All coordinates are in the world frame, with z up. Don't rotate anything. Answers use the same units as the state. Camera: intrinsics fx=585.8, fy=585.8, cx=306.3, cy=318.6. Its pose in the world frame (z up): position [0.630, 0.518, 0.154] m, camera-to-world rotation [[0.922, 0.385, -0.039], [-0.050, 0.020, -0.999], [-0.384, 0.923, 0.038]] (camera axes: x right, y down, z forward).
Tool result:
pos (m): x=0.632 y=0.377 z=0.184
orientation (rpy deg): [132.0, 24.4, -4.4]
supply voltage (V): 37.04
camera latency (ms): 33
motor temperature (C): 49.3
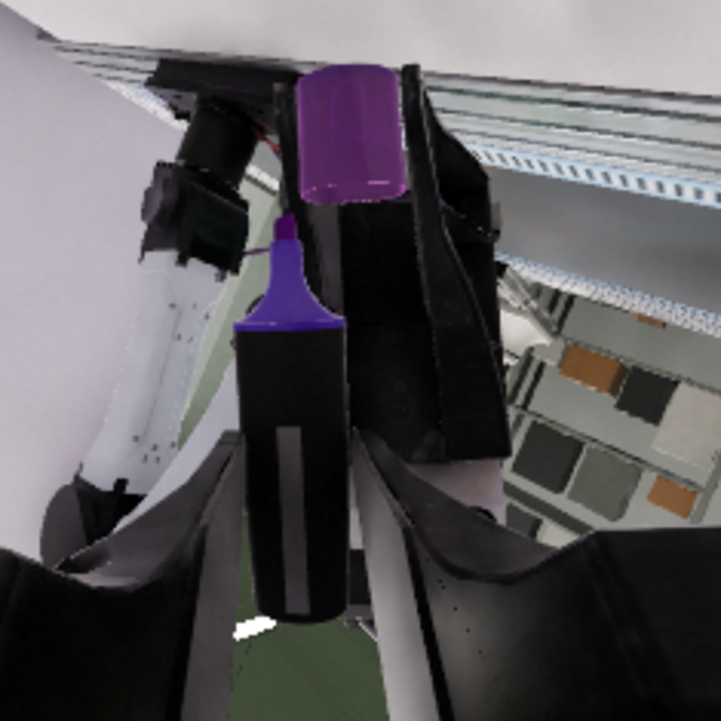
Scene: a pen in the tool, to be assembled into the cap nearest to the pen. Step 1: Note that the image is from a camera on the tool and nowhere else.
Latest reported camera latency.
33 ms

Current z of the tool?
0.184 m
